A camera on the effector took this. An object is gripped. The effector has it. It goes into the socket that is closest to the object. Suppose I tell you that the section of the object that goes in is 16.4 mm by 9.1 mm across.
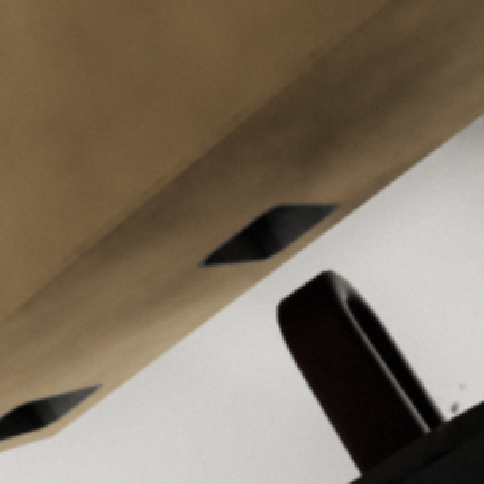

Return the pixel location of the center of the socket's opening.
(271, 234)
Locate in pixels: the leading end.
(304, 284)
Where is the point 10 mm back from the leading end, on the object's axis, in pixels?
(350, 357)
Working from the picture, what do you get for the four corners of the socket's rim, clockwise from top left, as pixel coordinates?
(197, 265), (273, 206), (339, 205), (269, 258)
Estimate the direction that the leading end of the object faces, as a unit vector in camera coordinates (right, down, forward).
[-0.52, -0.84, 0.11]
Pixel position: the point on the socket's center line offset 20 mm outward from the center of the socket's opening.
(364, 382)
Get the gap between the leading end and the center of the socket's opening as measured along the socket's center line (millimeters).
6.5
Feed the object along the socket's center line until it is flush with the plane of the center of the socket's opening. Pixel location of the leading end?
(274, 236)
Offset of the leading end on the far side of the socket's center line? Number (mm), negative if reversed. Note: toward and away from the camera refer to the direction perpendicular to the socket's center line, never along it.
2.0
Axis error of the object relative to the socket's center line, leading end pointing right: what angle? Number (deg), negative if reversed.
0
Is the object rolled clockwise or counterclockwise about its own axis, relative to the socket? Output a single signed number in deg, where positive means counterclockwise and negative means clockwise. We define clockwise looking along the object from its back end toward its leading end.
-8
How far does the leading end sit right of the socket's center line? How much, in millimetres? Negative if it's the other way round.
0.2
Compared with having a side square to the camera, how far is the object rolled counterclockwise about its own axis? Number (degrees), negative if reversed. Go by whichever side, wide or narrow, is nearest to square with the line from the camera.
14
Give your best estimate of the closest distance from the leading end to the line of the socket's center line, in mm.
2.0
